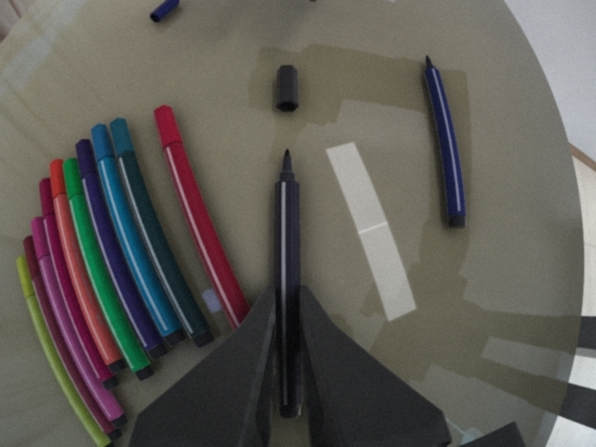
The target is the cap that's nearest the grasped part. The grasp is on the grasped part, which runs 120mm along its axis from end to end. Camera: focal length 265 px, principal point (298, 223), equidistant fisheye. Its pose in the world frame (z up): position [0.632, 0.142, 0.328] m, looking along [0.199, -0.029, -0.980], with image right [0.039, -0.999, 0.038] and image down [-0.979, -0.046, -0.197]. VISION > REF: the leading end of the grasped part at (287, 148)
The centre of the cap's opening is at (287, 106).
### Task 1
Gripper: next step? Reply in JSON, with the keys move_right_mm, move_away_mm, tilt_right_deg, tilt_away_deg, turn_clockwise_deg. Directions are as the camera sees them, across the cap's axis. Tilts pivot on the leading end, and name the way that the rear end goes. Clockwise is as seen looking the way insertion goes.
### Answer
{"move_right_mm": 0.3, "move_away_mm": 0.8, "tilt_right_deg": 1, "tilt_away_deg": 2, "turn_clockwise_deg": 0}
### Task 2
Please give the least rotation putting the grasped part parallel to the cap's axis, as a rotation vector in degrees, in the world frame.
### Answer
[0, -2, 1]
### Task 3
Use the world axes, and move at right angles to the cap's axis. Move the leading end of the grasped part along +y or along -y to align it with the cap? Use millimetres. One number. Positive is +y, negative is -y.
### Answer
-0.3
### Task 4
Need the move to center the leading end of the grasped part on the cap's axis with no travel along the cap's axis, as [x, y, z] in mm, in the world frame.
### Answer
[0.0, -0.3, -0.8]
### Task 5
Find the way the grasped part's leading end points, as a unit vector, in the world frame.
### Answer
[1.00, 0.05, -0.03]
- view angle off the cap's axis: 53°
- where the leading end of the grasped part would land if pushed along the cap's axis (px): (286, 105)
